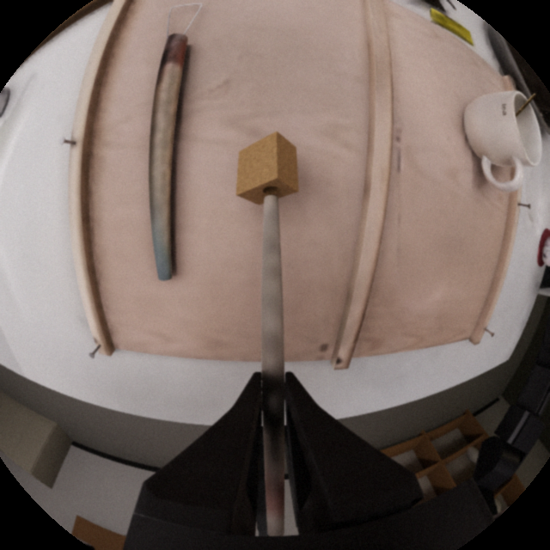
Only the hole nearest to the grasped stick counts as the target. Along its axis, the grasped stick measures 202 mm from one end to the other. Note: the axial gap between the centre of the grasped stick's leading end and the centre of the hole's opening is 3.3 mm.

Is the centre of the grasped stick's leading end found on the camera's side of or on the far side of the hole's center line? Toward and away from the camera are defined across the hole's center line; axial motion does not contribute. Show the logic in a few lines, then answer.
Leading end at [271, 198], hole at [271, 190]
Gap along the axis ≈ 3.3 mm
Pushed straight in, it lands at [271, 193]
Its miss has a component of 3.3 px away from the camera
Scale that way ≈ 0.81 px/mm
Offset = 3.3 / 0.81 = 4.1 mm
Answer: far side
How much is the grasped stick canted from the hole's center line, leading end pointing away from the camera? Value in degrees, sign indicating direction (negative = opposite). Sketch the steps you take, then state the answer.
If it were straight, the grasped stick would be seen about 64° from end-on
It's seen about 56° from end-on
Its back end leans 64 - 56 = 8° towards the camera, so its leading end points away from the camera
Answer: 8
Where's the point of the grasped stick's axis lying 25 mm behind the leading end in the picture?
[271, 239]
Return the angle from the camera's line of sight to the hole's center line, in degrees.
62 deg
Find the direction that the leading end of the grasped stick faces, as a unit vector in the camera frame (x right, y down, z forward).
[-0.01, -0.97, 0.25]
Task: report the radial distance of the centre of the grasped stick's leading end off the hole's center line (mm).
4.1 mm
